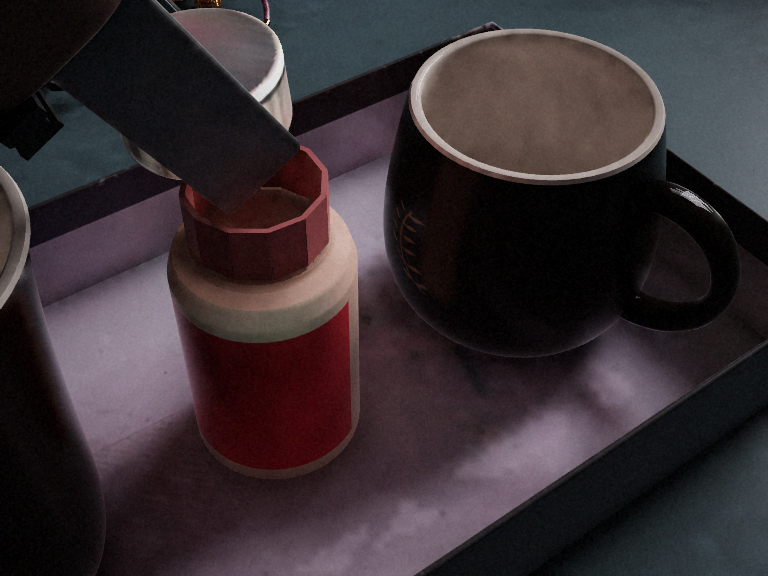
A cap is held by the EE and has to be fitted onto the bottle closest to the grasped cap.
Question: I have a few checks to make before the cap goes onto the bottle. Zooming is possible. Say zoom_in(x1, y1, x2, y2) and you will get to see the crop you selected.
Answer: zoom_in(20, 0, 420, 400)
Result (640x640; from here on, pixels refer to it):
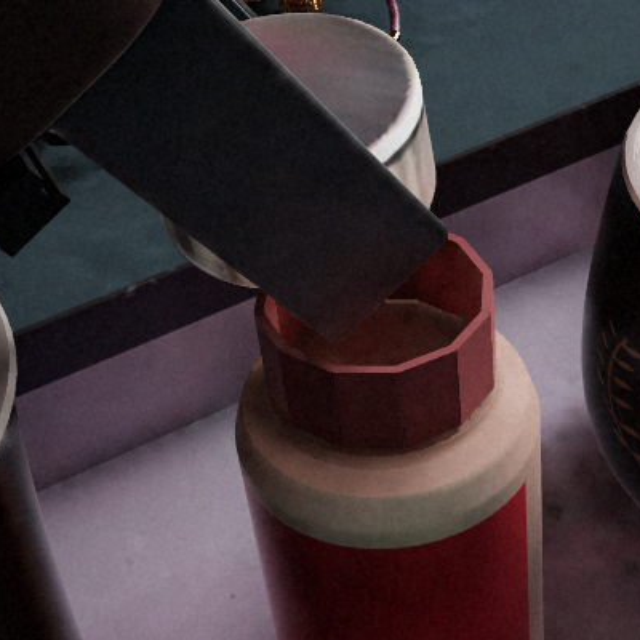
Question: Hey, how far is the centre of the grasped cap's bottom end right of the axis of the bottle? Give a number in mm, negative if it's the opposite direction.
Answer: -8.9
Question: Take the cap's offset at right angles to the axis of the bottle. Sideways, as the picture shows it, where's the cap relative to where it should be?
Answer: Too far left
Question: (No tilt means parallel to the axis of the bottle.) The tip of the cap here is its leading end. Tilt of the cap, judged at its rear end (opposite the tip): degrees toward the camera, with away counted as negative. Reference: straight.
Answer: 3°
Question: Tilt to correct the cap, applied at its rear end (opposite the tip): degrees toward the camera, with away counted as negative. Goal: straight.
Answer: -3°
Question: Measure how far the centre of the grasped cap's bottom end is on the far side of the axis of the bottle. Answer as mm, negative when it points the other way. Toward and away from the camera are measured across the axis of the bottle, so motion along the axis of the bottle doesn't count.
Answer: 16.5
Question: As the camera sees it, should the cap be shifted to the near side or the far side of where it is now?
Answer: the near side
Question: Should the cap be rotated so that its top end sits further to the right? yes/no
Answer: yes
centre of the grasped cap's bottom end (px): [301, 197]
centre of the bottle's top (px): [374, 292]
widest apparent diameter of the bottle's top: 240 px
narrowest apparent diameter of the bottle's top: 155 px
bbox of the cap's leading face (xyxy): [164, 110, 436, 293]
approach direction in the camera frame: [-0.01, 0.69, 0.72]
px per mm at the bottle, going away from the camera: 4.4
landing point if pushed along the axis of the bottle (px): [305, 229]
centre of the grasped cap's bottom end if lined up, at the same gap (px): [371, 260]
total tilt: 5°
